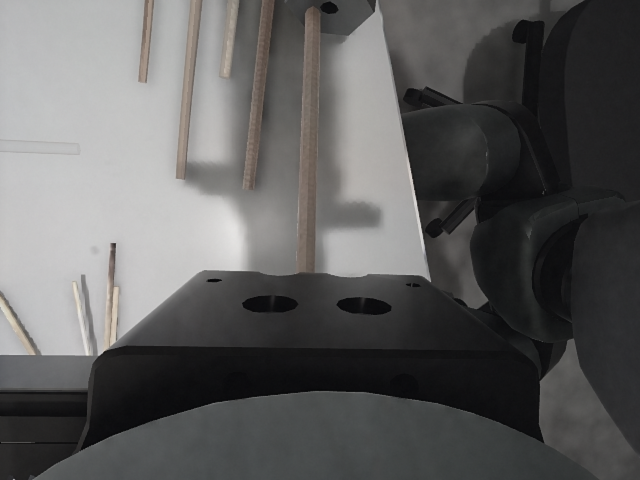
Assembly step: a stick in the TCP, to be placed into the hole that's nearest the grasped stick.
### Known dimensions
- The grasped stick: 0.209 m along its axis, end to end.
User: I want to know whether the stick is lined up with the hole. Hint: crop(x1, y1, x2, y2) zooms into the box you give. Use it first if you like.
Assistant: crop(250, 0, 350, 100)
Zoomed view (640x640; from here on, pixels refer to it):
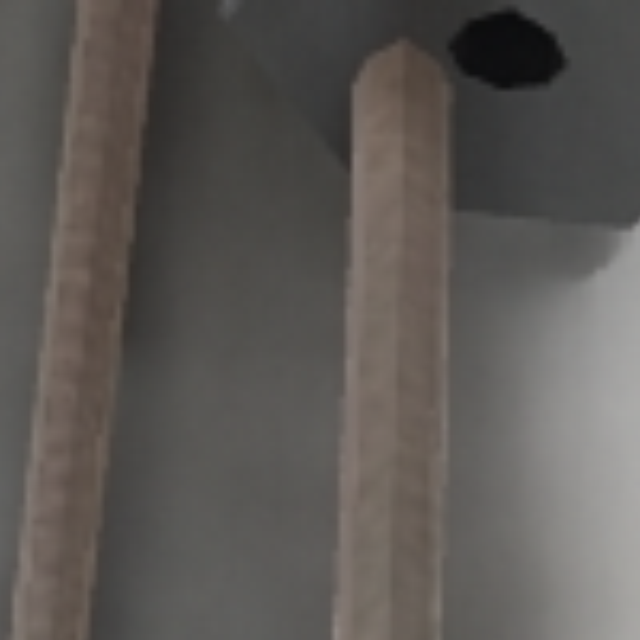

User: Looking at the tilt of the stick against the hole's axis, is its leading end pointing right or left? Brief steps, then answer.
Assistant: Leading end at (401, 83)
30 mm back along its center line: (393, 401)
If it were straight, that would be at (356, 460)
The difference has a component of 31.8 px right
At about 13.84 px/mm, that's 31.8 / 13.84 = 2.3 mm
Its back end leans asin(2.3 / 30) = 4° that way, so its leading end points left
Final answer: Left

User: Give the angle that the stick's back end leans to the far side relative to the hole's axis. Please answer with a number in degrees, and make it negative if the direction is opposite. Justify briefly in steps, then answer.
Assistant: If it were straight, the stick would be seen about 53° from end-on
It's seen about 40° from end-on
Its back end leans 53 - 40 = 13° to the near side, so its leading end points to the far side
Final answer: -13
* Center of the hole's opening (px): (509, 52)
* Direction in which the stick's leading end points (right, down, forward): [0.01, -0.95, 0.31]
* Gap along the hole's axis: 3.4 mm
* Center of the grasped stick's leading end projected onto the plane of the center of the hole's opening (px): (406, 40)
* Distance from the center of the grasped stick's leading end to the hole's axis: 7.7 mm
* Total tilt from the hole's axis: 14 deg
